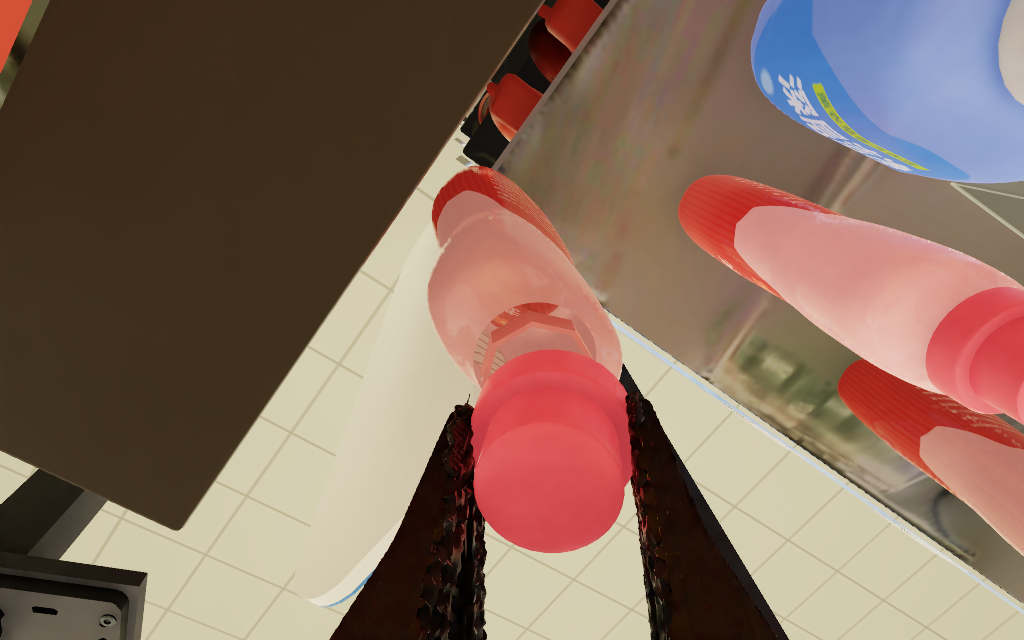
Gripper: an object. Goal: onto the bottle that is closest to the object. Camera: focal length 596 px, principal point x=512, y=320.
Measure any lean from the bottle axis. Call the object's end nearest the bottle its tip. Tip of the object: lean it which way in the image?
Left

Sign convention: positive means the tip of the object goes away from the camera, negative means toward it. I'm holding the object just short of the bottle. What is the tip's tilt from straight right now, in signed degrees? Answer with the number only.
8.3

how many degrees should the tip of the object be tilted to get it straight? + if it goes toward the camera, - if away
+8.3°
